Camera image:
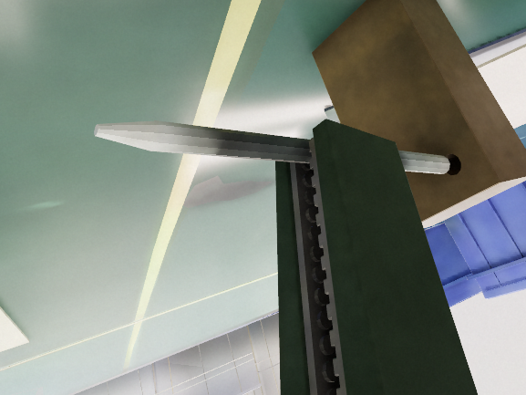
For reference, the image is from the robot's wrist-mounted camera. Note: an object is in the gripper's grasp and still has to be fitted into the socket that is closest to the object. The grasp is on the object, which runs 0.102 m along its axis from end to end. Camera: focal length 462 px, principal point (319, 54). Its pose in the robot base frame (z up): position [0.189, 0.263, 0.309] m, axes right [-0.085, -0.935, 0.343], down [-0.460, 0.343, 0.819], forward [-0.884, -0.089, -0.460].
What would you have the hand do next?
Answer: Swing the object's tail end 8° down in the image, pivoting on its leading end. Shift the object 2.2 mm towards the camera. Then push it straight in.

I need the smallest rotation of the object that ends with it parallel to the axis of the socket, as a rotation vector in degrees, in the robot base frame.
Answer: [5, -5, 1]

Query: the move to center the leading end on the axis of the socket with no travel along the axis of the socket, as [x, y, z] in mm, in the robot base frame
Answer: [1.4, -1.4, 0.8]

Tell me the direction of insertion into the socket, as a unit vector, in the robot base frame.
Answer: [-0.71, -0.70, 0.00]
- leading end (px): (444, 165)
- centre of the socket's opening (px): (451, 164)
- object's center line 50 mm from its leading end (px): (324, 153)
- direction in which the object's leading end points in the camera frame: [0.74, 0.21, 0.64]
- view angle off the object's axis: 34°
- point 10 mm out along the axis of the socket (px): (433, 167)
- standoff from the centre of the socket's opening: 0.7 mm
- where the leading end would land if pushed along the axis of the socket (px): (445, 164)
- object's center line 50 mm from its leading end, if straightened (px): (330, 182)
